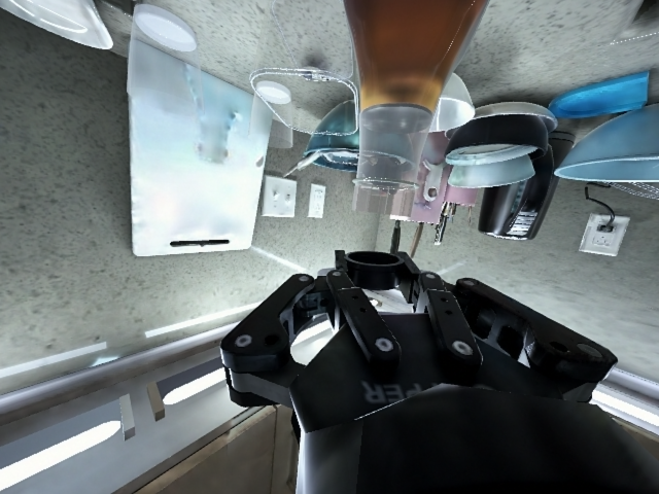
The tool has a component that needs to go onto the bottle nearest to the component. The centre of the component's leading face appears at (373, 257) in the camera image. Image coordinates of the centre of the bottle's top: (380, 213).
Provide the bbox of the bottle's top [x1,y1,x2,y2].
[352, 210, 410, 217]
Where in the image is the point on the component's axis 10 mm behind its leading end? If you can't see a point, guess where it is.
(372, 270)
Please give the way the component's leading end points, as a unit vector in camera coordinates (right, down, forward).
[0.02, -0.98, -0.21]
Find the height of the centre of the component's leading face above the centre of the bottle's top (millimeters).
30.8
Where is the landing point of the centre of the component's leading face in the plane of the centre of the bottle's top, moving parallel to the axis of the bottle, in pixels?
(380, 213)
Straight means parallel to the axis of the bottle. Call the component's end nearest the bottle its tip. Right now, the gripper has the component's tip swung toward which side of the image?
Left
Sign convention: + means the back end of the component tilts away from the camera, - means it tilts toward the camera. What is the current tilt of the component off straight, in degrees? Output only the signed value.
+2
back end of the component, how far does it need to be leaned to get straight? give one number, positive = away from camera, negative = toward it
-2°
